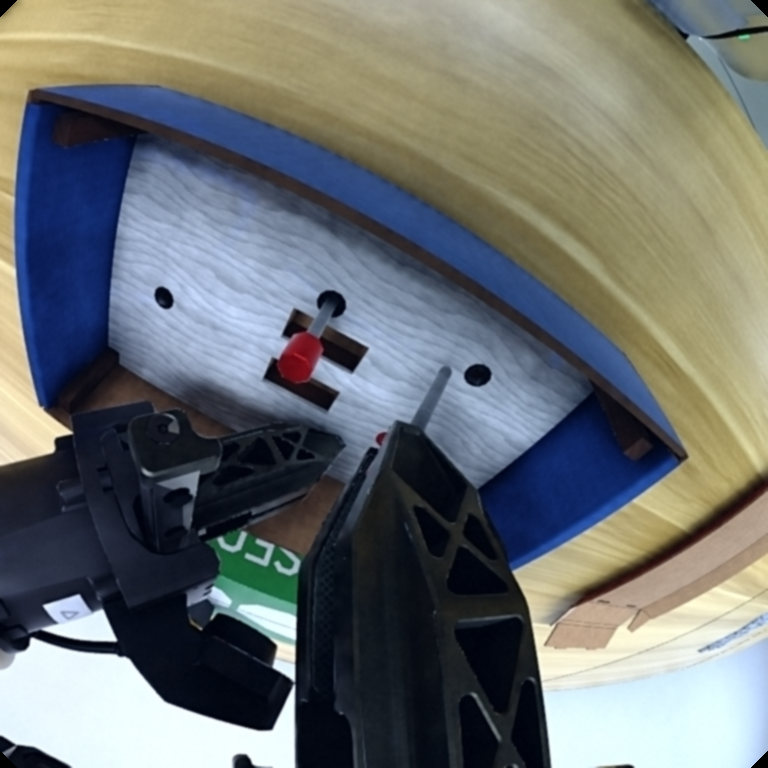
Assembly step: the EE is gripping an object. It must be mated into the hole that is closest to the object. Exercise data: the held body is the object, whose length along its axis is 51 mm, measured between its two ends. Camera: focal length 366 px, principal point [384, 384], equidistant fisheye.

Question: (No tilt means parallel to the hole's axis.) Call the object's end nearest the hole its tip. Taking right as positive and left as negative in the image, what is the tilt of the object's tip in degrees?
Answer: 14°
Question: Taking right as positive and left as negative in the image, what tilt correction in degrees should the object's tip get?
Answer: -14°
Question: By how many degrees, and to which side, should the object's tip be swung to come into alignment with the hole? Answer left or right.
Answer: 14 degrees, left
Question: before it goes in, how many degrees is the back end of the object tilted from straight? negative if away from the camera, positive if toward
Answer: +8°
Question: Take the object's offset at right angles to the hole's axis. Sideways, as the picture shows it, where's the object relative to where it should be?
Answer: Too far left
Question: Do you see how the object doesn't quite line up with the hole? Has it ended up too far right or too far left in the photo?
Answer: It's ended up too far left.
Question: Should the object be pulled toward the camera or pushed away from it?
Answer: pushed
